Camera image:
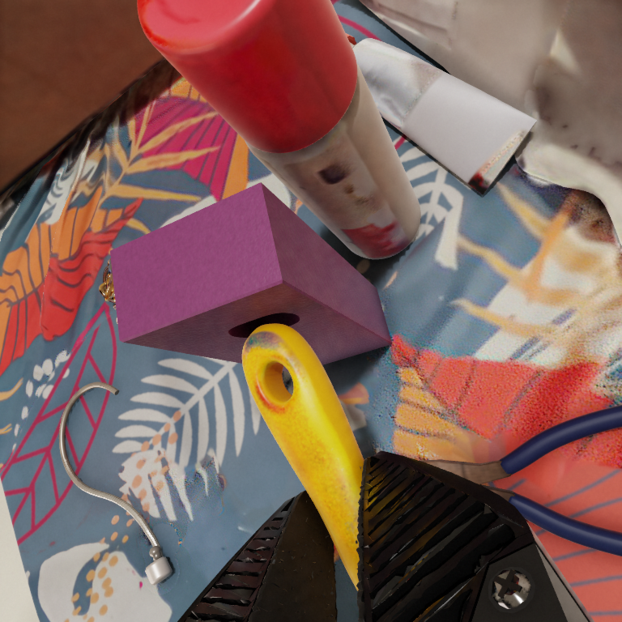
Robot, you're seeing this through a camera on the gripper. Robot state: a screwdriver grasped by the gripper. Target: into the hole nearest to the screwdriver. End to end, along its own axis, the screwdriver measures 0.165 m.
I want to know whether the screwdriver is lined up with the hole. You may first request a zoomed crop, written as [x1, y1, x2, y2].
[90, 250, 430, 590]
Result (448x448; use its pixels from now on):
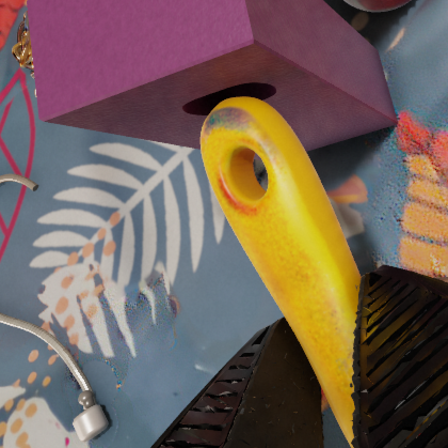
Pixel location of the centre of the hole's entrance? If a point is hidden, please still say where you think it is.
x=230, y=99
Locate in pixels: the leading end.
x=224, y=100
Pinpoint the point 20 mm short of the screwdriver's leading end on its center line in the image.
x=269, y=189
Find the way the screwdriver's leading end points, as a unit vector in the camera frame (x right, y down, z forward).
[-0.46, -0.85, 0.26]
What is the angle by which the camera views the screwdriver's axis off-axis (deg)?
73.5
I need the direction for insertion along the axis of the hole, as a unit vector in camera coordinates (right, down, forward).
[-0.22, -0.93, 0.29]
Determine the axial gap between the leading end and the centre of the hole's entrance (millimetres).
3
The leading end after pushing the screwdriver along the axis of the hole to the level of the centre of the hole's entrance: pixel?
x=221, y=87
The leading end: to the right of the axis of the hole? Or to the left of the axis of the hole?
Left
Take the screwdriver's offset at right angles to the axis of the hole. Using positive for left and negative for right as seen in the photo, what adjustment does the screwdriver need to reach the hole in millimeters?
-1 mm
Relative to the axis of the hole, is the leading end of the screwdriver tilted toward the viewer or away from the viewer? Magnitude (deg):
0.7° away
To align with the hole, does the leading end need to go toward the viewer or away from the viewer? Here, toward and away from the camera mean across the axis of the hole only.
Away
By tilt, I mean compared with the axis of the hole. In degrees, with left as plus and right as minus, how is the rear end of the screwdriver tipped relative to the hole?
-14.7°
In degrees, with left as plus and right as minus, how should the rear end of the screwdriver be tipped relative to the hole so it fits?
+14.7°
